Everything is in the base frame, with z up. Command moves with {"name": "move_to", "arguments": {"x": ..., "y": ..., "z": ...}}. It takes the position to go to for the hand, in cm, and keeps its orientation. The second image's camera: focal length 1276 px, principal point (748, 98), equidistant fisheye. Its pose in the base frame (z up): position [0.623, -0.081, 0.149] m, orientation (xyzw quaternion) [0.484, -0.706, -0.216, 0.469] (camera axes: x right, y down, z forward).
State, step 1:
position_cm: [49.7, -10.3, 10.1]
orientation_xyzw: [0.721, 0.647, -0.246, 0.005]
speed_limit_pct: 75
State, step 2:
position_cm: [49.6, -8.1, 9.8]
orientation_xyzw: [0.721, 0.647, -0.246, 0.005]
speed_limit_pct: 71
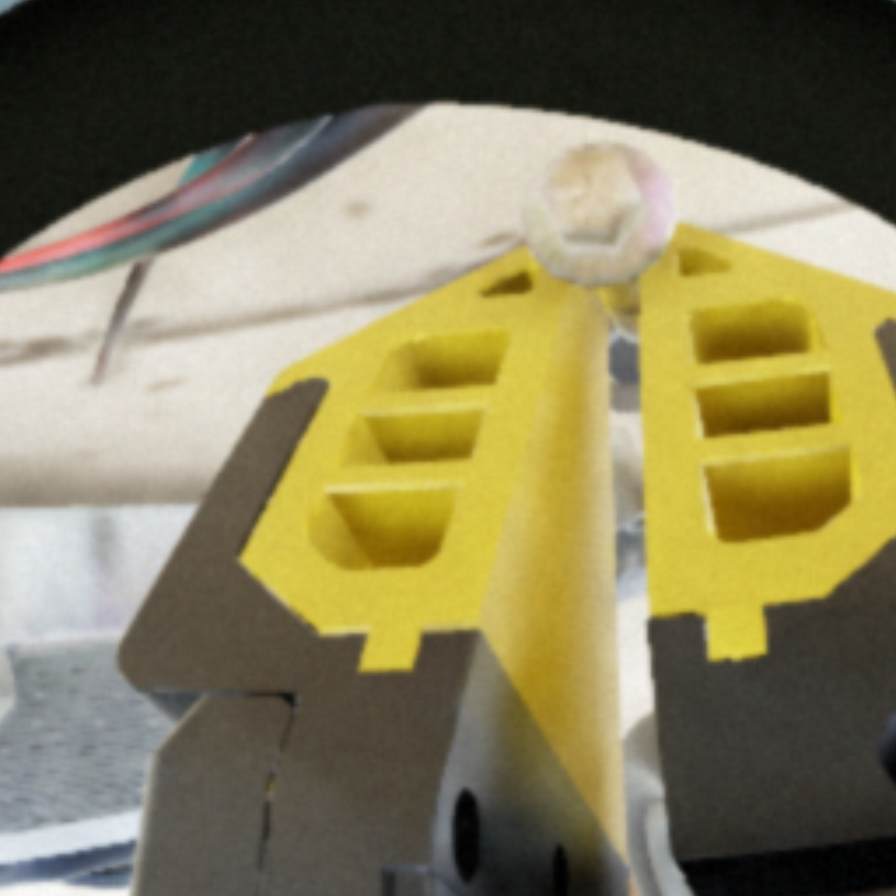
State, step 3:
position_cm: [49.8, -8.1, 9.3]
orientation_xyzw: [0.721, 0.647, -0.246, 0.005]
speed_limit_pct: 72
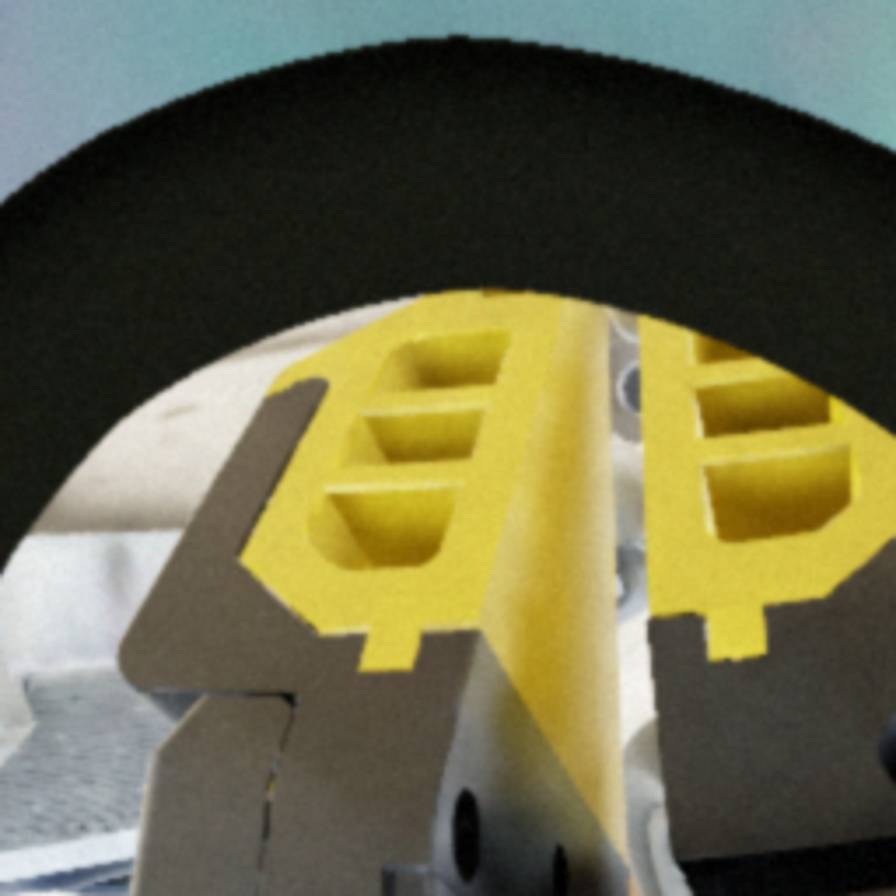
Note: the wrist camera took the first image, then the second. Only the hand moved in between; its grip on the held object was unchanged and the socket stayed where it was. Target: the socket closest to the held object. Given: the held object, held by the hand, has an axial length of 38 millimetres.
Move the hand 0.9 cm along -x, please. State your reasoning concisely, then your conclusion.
Now at [49.8, -8.1, 9.3]
Move by [-0.9, 0.0, 0.0]
x: 49.8 - 0.9 = 48.9
y: -8.1 + 0.0 = -8.1
z: 9.3 + 0.0 = 9.3
Answer: {"name": "move_to", "arguments": {"x": 48.9, "y": -8.1, "z": 9.3}}
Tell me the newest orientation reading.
[0.721, 0.647, -0.246, 0.005]
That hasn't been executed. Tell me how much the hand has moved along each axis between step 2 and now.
[0.2, 0.0, -0.5]
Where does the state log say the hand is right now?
[49.8, -8.1, 9.3]
